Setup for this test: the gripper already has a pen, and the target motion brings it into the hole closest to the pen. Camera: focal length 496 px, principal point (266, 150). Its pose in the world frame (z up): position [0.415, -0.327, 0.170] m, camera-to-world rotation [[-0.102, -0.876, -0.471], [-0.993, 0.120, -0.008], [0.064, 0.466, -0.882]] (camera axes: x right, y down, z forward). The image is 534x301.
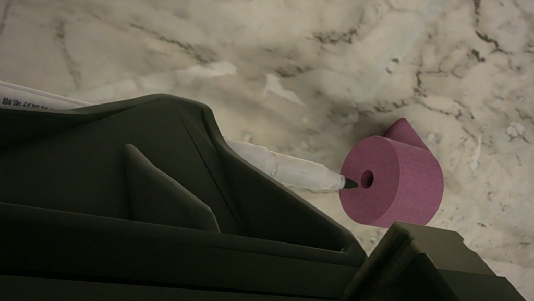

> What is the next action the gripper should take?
Shift the pen 3 mm toward the top of the picture and 3 mm away from the viewer. Then guide it straight in.
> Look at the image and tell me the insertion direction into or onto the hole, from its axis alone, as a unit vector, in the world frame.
[-0.50, -0.82, -0.29]
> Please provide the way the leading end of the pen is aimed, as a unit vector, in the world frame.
[-0.50, -0.82, -0.29]
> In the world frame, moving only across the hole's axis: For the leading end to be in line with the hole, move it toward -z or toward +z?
-z
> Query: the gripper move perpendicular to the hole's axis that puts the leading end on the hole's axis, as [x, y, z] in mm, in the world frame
[1.3, 0.6, -4.0]
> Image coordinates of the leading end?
(357, 185)
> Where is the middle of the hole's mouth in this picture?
(367, 179)
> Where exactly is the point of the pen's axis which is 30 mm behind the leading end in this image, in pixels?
(280, 168)
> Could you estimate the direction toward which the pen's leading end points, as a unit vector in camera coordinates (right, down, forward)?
[0.84, 0.20, 0.50]
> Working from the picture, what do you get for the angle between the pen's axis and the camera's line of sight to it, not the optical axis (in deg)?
49 deg
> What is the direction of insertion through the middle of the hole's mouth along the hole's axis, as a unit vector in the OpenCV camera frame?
[0.84, 0.20, 0.50]
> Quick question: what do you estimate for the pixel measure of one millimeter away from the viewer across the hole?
2.0
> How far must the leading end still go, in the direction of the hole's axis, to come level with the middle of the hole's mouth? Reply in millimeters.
6 mm
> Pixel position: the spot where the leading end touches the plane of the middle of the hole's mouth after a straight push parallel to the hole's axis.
(371, 188)
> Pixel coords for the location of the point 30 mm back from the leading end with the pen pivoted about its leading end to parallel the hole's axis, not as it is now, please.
(279, 168)
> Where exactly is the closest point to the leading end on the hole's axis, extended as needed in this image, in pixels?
(353, 176)
